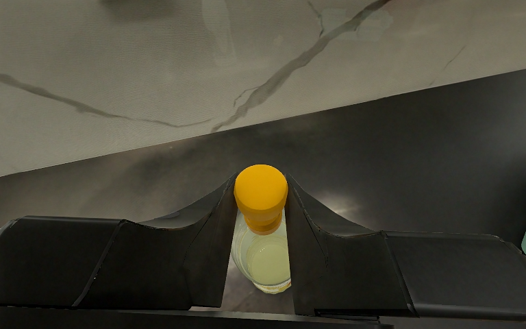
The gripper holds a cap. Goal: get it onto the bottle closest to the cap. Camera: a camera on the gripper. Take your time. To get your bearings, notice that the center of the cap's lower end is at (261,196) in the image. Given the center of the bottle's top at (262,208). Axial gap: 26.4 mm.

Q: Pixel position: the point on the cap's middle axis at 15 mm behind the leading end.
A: (260,186)
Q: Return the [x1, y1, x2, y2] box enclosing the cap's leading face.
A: [236, 175, 285, 221]
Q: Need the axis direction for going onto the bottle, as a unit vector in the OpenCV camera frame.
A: [0.07, 0.59, 0.81]
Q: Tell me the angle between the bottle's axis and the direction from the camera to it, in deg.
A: 24 degrees
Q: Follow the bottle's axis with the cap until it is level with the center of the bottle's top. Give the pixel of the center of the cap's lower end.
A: (263,212)
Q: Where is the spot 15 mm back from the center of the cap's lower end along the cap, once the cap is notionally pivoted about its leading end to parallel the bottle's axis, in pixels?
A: (259,185)
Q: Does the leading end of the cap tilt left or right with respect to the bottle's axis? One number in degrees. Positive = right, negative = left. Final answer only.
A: -3
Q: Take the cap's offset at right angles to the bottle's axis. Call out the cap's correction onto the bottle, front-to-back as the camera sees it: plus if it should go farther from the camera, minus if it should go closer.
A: +3.4 mm
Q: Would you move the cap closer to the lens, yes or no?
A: No
